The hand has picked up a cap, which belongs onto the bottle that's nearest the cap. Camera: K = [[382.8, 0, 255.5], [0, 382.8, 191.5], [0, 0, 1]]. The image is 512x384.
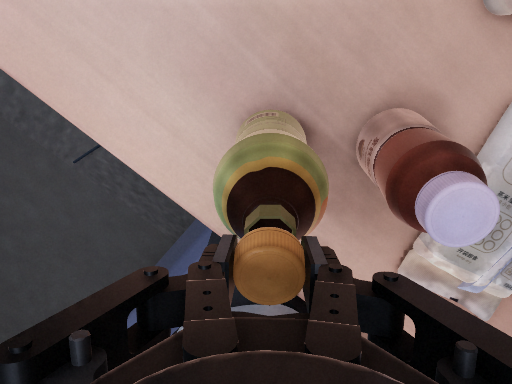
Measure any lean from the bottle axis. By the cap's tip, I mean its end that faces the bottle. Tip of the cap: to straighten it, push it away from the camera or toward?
Away
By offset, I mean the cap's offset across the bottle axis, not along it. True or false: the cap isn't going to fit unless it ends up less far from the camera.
True
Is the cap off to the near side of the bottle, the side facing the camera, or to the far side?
far
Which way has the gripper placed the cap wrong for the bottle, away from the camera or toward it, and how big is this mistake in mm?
Away from the camera, 3.1 mm.
